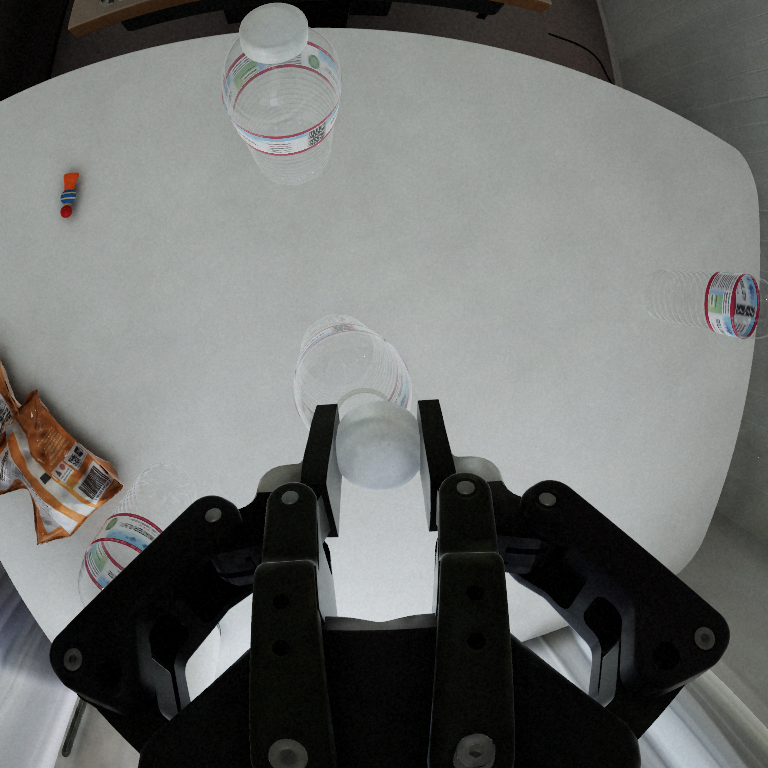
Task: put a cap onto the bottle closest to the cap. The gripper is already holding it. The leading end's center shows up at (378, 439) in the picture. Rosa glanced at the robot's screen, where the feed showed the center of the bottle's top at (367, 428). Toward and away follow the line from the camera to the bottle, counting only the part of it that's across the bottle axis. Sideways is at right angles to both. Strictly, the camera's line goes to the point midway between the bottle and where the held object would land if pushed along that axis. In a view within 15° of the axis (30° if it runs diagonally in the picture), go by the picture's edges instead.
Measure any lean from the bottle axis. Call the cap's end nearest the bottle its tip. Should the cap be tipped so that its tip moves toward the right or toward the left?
Its tip should move toward the left.

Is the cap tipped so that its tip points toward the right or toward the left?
Its tip points toward the right.

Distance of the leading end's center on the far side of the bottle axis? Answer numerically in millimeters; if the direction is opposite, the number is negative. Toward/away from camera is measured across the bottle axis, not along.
-7.1

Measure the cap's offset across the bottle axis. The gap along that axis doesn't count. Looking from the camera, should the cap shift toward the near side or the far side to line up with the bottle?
Far side

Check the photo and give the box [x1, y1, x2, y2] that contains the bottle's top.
[340, 402, 394, 453]

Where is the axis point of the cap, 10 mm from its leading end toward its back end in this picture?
(378, 455)

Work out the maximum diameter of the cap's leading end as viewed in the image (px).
86 px

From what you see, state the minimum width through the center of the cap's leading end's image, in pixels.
75 px

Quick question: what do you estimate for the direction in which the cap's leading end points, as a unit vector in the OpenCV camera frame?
[-0.01, -0.36, 0.93]

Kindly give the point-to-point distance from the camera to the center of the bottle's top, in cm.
15.9 cm

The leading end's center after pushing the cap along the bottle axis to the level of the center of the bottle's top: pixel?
(366, 411)

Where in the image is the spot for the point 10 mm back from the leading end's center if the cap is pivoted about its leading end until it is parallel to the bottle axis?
(384, 452)

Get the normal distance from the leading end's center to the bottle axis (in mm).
7.4 mm
